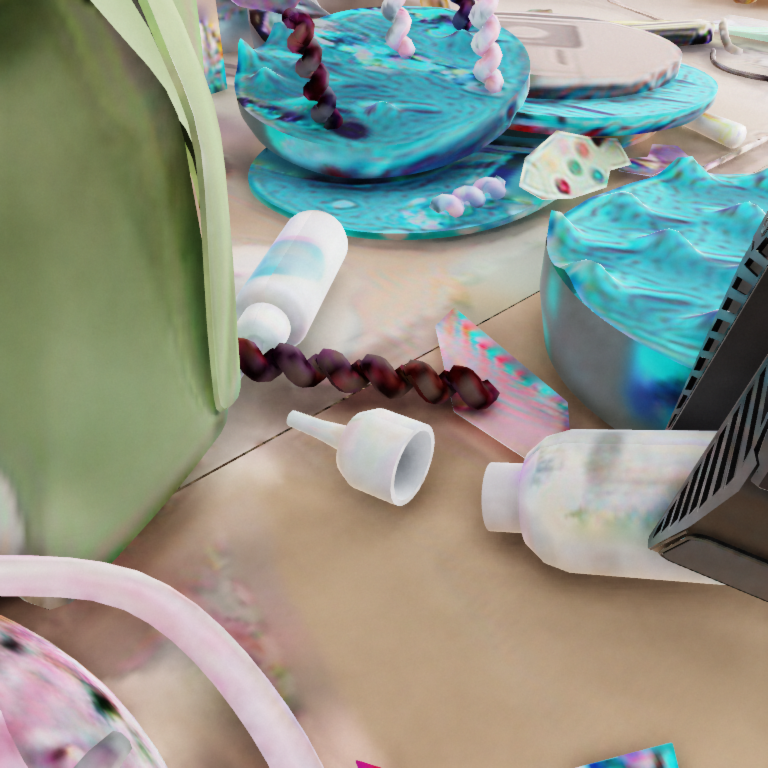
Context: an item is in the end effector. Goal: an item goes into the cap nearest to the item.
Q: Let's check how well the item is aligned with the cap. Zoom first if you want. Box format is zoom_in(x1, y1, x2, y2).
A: zoom_in(348, 240, 768, 660)
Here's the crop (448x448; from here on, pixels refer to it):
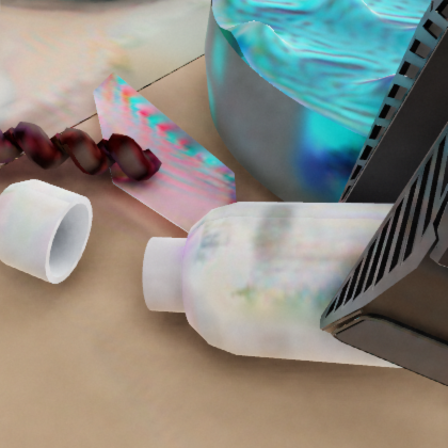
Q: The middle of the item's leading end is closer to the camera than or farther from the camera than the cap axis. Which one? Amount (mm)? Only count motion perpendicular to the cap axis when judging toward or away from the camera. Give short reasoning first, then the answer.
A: Leading end at [152, 273], cap at [69, 240]
Gap along the axis ≈ 17.5 mm
Pushed straight in, it lands at [81, 246]
Its miss has a component of 13.1 px farther from the camera
Scale that way ≈ 1.75 px/mm
Offset = 13.1 / 1.75 = 7.5 mm
=> farther, 7.5 mm
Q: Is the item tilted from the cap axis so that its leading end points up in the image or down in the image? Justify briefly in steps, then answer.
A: Leading end at [152, 273]
30 mm back along its center line: [298, 280]
If it were straight, that would be at [290, 326]
The difference has a component of 46.8 px up in the image
At about 5.05 px/mm, that's 46.8 / 5.05 = 9.3 mm
Its back end leans asin(9.3 / 30) = 18° that way, so its leading end points down in the image
=> down
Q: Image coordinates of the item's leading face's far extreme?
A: [162, 277]
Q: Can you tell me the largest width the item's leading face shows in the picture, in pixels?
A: 73 px
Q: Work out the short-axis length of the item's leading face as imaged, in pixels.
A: 20 px
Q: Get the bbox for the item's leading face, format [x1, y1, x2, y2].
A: [142, 237, 162, 310]
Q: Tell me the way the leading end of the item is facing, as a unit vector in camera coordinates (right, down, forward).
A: [-0.92, 0.01, 0.40]
